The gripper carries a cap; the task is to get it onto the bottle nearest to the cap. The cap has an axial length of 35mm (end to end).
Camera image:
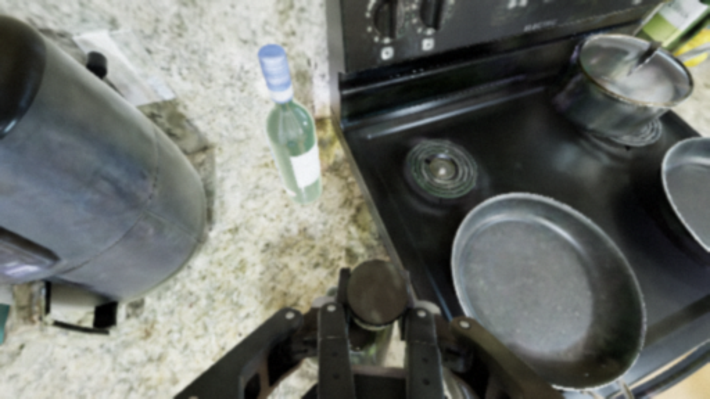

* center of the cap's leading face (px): (373, 301)
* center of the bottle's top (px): (358, 329)
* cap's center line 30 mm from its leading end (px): (376, 292)
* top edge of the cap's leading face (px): (372, 274)
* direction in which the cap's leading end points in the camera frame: [0.01, 0.47, 0.88]
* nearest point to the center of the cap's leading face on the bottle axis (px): (361, 328)
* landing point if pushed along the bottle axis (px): (369, 306)

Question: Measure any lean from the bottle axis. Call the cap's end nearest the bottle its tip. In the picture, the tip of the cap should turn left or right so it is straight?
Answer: left

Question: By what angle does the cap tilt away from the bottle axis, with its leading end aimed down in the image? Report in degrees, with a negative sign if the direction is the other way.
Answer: 1

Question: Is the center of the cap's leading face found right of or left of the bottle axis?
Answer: right

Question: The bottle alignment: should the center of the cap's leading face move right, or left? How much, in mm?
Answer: left, 7.5 mm

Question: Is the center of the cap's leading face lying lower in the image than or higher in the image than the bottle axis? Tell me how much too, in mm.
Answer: higher, 14.6 mm

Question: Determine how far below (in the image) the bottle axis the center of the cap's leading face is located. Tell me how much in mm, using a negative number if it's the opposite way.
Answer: -14.6
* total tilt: 3 degrees
